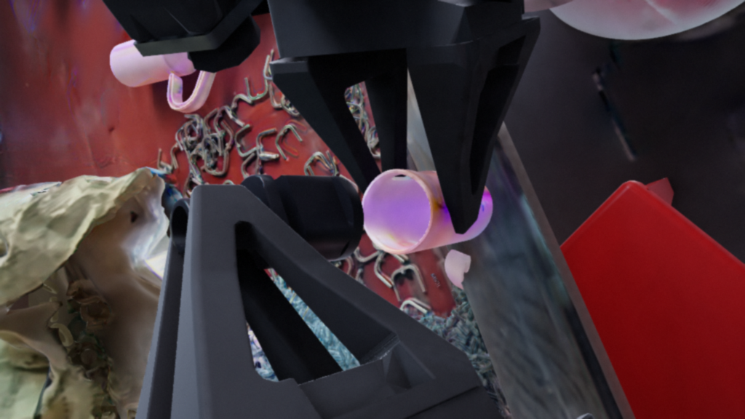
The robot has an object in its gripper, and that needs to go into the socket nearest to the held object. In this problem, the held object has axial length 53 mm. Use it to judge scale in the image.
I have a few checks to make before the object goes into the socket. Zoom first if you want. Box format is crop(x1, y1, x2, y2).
crop(140, 79, 480, 419)
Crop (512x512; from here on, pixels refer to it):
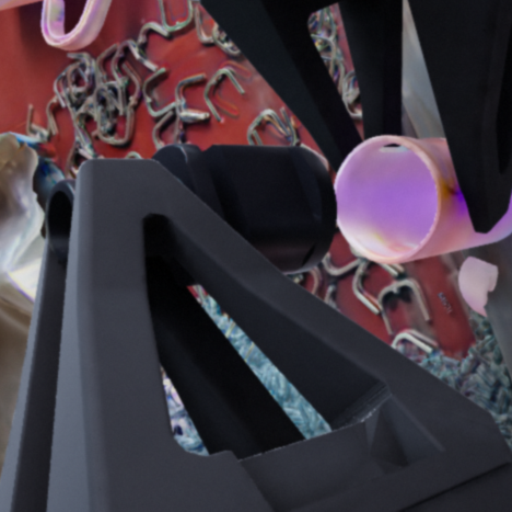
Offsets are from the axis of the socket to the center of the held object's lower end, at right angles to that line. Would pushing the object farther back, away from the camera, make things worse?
Yes
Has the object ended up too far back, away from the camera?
Yes
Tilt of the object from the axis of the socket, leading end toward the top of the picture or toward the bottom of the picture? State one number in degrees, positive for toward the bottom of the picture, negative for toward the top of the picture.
1
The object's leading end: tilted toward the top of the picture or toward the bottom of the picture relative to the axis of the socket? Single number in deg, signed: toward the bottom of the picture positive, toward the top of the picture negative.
1
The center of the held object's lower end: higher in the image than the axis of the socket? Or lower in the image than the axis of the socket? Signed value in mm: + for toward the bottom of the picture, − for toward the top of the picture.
0.4
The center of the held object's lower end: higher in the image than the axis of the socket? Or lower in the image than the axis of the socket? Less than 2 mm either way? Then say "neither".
neither
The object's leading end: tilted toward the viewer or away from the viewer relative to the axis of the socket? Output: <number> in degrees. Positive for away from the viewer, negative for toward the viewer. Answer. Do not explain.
-13
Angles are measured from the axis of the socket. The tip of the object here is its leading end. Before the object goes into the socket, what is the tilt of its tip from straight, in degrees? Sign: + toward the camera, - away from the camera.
+13°
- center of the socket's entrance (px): (384, 200)
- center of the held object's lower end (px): (297, 209)
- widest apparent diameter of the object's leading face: 126 px
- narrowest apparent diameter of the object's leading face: 80 px
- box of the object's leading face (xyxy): [259, 146, 339, 272]
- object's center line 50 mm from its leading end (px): (76, 220)
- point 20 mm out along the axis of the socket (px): (338, 203)
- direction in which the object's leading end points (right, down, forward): [0.73, -0.03, 0.69]
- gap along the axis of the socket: 27.6 mm
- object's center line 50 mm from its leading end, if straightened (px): (115, 224)
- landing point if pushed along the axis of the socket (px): (364, 203)
